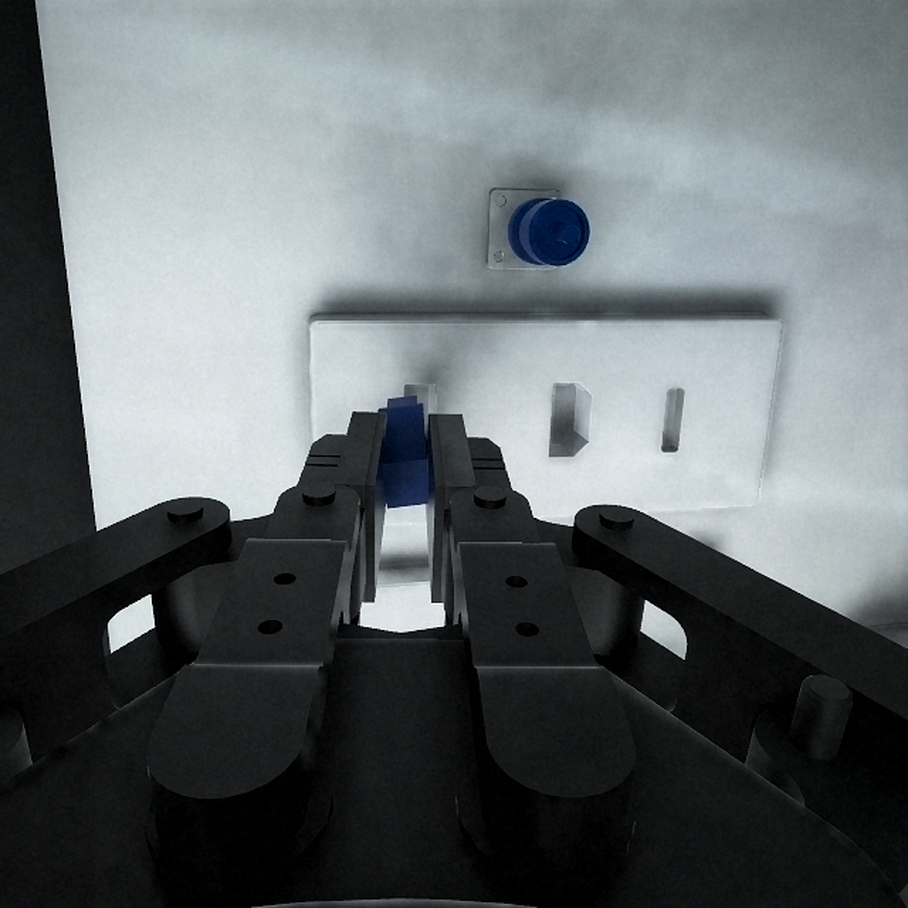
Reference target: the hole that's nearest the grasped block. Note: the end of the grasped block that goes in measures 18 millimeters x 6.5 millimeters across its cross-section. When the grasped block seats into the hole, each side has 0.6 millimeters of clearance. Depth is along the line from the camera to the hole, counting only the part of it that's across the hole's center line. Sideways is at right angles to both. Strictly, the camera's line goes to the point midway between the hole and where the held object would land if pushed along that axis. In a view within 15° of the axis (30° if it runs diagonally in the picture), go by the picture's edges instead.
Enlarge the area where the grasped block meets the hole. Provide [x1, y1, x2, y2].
[330, 350, 480, 500]
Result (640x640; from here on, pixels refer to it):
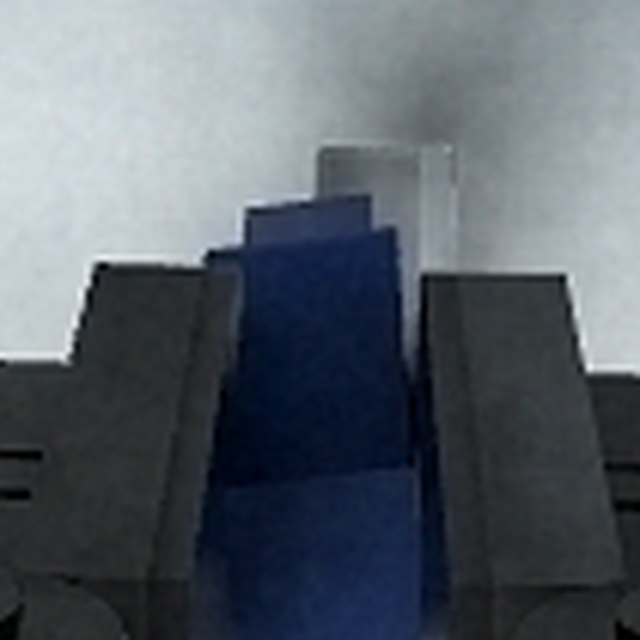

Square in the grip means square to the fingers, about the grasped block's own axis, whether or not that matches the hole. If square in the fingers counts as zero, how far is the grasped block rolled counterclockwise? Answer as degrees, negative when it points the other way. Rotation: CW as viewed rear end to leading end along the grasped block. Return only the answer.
9

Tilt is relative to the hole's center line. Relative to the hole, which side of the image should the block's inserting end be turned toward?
Left

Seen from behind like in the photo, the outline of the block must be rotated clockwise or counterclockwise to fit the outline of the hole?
clockwise

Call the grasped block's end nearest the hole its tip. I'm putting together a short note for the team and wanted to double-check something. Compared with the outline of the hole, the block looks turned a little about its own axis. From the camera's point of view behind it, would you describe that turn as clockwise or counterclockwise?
Counterclockwise

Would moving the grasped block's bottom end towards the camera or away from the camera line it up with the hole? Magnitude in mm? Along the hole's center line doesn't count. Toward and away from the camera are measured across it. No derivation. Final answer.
away, 2.2 mm

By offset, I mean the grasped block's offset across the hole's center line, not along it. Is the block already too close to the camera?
Yes
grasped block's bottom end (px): [332, 363]
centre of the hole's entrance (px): [383, 322]
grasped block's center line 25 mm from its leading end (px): [326, 564]
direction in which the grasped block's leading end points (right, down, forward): [-0.04, -0.39, 0.92]
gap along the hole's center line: 8.6 mm
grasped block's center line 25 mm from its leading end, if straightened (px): [413, 512]
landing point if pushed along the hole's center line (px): [309, 321]
